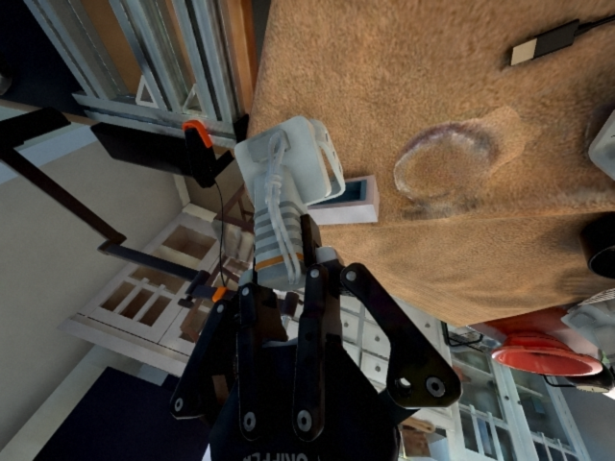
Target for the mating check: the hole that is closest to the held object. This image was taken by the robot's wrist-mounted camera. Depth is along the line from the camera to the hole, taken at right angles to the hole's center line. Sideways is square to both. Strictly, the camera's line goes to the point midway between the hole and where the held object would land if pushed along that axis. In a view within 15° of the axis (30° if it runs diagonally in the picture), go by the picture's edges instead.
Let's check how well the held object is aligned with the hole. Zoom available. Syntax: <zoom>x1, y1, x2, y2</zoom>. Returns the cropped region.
<zoom>210, 30, 470, 290</zoom>
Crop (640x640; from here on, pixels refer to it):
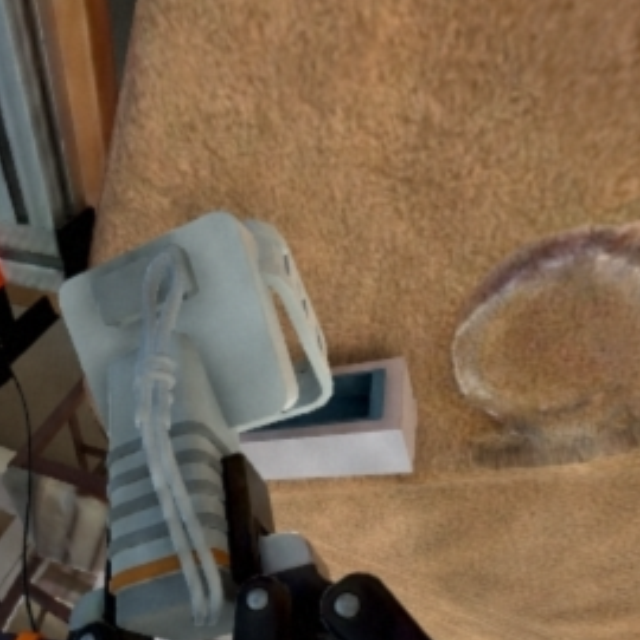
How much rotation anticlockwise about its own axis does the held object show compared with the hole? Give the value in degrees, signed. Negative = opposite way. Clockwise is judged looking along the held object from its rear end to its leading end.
13.1
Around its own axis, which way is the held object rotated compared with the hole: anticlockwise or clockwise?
anticlockwise
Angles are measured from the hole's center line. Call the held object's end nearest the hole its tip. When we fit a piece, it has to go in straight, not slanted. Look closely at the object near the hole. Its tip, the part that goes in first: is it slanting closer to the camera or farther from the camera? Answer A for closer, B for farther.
B
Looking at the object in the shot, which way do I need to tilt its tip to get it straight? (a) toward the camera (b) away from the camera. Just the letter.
a
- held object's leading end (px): [253, 405]
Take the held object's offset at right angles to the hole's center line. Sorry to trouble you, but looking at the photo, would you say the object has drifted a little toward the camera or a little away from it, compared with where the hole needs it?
toward
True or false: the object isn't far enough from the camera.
True
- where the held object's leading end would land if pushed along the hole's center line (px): [274, 437]
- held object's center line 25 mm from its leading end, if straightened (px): [230, 368]
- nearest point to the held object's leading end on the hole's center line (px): [274, 369]
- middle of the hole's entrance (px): [293, 403]
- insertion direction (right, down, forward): [0.41, 0.47, 0.78]
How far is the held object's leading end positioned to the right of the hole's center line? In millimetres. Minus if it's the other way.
-16
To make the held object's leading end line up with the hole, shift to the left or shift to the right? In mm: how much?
16 mm right
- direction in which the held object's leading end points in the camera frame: [0.40, 0.39, 0.83]
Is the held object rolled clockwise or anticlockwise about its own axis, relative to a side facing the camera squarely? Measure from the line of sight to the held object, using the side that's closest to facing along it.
clockwise
